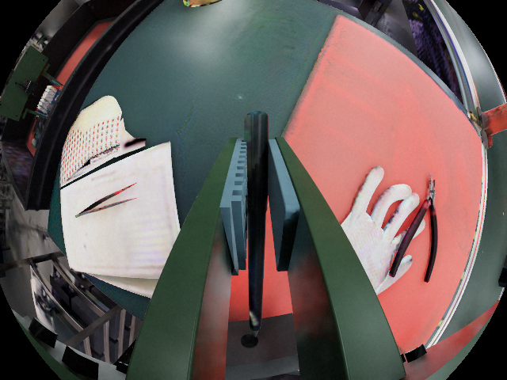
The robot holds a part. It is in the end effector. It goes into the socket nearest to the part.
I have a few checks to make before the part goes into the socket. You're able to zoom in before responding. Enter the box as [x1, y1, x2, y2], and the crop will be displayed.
[190, 280, 290, 380]
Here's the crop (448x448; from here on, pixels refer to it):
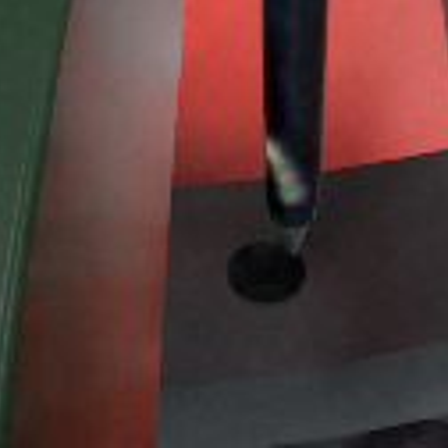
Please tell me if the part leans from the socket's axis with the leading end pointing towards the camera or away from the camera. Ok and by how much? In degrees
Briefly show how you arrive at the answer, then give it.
If it were straight, the part would be seen about 31° from end-on
It's seen about 30° from end-on
Its tail end leans 31 - 30 = 1° towards the camera, so its leading end points away from the camera
Answer: Away, 1°
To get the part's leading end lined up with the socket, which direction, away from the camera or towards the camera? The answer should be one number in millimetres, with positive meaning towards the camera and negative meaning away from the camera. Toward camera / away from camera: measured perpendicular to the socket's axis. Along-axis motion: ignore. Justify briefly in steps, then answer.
Leading end at (291, 251), socket at (265, 272)
Gap along the axis ≈ 2.7 mm
Pushed straight in, it lands at (291, 259)
Its miss has a component of 12.5 px away from the camera
Scale that way ≈ 4.79 px/mm
Offset = 12.5 / 4.79 = 2.6 mm
Answer: 2.6
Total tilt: 1°
